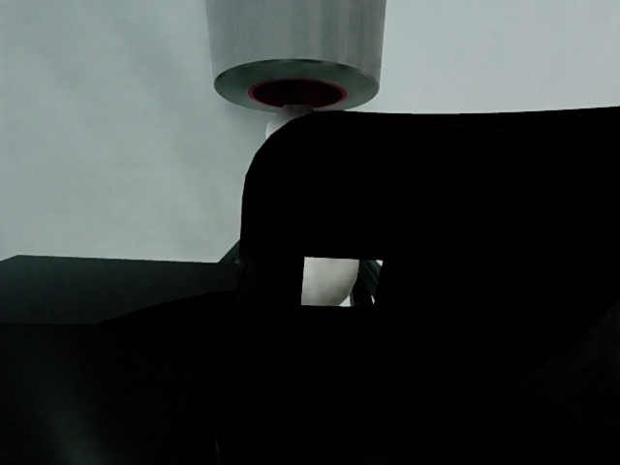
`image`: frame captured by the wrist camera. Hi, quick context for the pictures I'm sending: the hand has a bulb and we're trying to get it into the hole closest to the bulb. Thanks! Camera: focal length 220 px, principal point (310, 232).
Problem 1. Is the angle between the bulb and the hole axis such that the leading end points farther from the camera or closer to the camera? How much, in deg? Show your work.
If it were straight, the bulb would be seen about 76° from end-on
It's seen about 91° from end-on
Its tail end leans 91 - 76 = 15° farther from the camera, so its leading end points closer to the camera
Answer: 15° closer
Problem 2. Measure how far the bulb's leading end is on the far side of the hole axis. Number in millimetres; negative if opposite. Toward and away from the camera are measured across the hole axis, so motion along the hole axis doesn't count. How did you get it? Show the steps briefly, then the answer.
Leading end at (297, 104), hole at (298, 96)
Gap along the axis ≈ 3.6 mm
Pushed straight in, it lands at (297, 93)
Its miss has a component of 3.0 px closer to the camera
Scale that way ≈ 0.79 px/mm
Offset = 3.0 / 0.79 = 3.8 mm
Answer: -3.8
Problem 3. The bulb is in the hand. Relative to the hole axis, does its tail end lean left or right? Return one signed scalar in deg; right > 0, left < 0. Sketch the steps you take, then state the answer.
Leading end at (297, 104)
10 mm back along its center line: (297, 132)
If it were straight, that would be at (297, 132)
The difference has a component of 0.1 px right
At about 2.45 px/mm, that's 0.1 / 2.45 = 0.0 mm
Its tail end leans asin(0.0 / 10) = 0° that way
Answer: 0
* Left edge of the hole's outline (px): (253, 96)
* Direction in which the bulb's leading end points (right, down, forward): [0.01, -0.86, -0.51]
